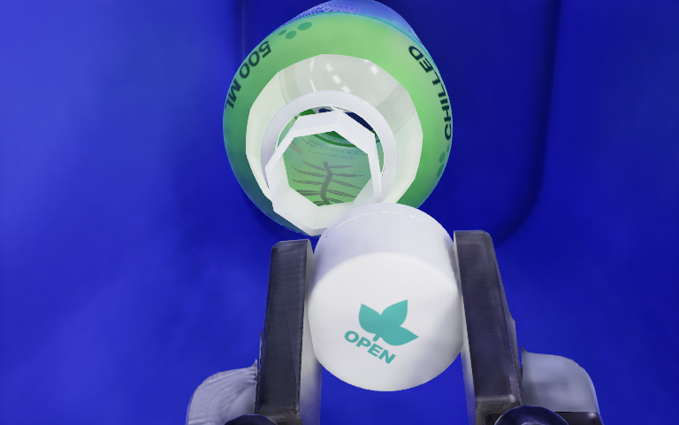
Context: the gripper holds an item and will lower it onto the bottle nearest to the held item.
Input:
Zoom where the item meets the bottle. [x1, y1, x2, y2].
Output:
[150, 25, 550, 425]
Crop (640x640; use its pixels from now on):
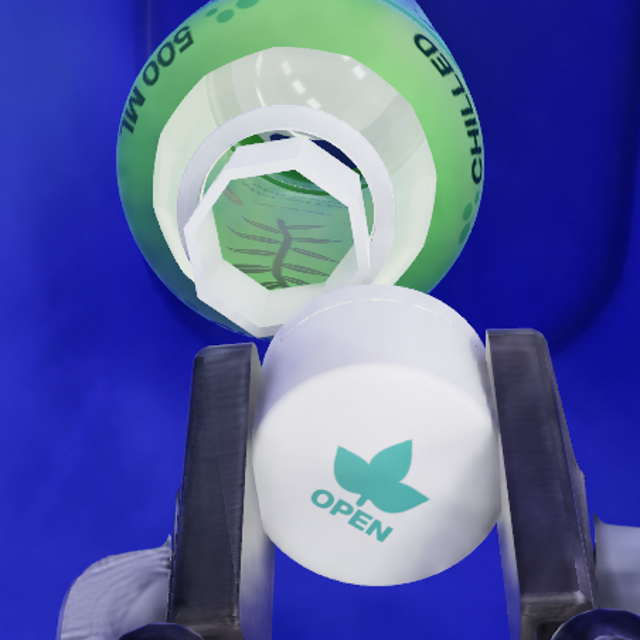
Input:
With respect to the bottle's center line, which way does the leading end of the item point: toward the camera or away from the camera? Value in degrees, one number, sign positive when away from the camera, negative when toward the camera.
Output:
-8
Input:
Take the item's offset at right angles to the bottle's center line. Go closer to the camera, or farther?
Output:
Closer.
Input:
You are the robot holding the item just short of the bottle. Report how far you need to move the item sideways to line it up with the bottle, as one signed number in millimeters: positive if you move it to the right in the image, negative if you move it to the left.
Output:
-15 mm
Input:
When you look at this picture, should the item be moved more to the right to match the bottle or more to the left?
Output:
left
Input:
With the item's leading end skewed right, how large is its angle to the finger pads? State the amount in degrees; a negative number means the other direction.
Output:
0
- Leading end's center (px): (375, 390)
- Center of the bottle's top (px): (276, 249)
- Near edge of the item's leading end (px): (389, 283)
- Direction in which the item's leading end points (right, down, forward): [0.06, -0.43, 0.90]
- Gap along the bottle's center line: 9 mm
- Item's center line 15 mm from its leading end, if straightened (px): (376, 439)
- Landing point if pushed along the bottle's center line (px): (374, 365)
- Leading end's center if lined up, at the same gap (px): (271, 268)
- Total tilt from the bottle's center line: 8°
